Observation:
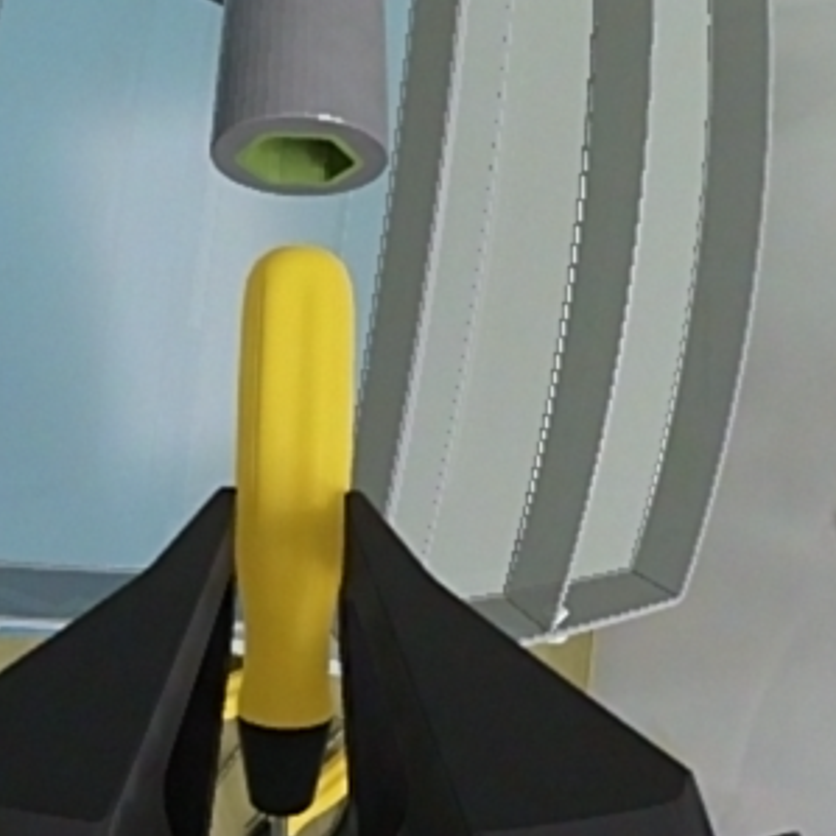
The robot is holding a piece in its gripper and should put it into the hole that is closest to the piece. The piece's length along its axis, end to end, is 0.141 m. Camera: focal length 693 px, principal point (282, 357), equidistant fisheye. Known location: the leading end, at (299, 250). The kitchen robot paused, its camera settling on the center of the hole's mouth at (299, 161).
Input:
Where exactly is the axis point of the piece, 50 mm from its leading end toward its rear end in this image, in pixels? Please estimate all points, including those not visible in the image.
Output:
(290, 554)
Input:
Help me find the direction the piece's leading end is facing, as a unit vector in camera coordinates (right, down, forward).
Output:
[0.03, -0.99, 0.15]
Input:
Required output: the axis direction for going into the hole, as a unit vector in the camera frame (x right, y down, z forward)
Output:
[0.04, -0.98, 0.18]
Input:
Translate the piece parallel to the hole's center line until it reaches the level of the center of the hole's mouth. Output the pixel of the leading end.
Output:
(302, 157)
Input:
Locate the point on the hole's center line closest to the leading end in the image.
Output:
(296, 254)
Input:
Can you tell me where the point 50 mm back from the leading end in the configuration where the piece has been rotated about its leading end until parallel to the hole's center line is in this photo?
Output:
(287, 555)
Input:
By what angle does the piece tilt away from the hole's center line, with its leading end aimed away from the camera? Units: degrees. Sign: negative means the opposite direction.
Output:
-1.8
